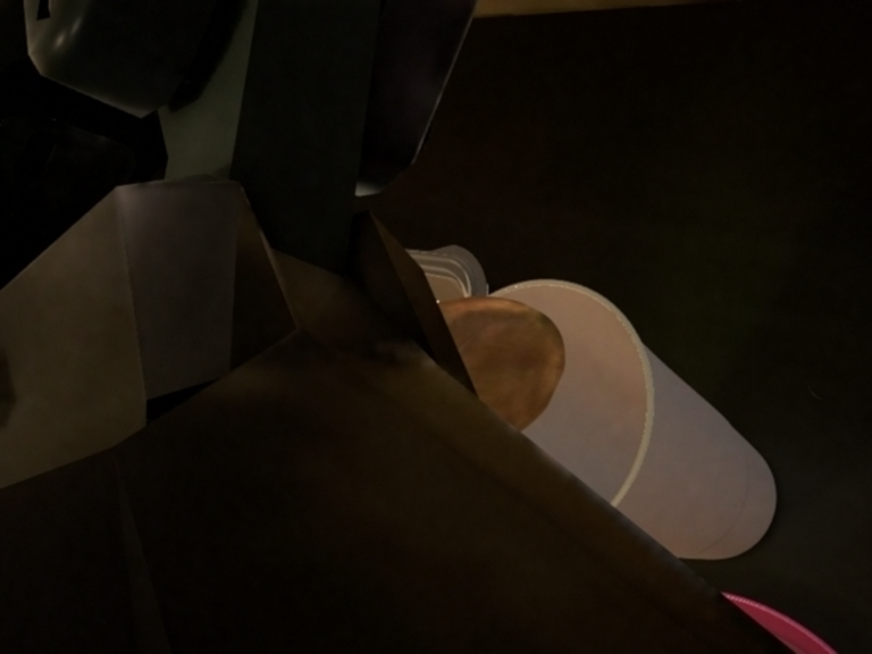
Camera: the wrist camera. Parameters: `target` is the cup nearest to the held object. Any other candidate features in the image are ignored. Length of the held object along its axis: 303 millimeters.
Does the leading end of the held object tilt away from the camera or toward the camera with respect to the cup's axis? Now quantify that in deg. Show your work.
If it were straight, the held object would be seen about 35° from end-on
It's seen about 27° from end-on
Its rear end leans 35 - 27 = 8° toward the camera, so its leading end points away from the camera
Answer: away, 8°

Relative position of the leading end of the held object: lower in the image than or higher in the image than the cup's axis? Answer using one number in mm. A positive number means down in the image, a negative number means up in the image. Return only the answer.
-12.2

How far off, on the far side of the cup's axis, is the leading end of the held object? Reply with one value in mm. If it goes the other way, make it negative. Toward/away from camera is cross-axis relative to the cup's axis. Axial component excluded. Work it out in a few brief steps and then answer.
Leading end at (550, 385), cup at (520, 411)
Gap along the axis ≈ 8.0 mm
Pushed straight in, it lands at (562, 391)
Its miss has a component of 29.7 px toward the camera
Scale that way ≈ 2.41 px/mm
Offset = 29.7 / 2.41 = 12.3 mm
Answer: -12.3

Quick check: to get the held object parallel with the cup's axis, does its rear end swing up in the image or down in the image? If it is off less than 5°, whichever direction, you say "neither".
up
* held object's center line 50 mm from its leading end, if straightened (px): (461, 342)
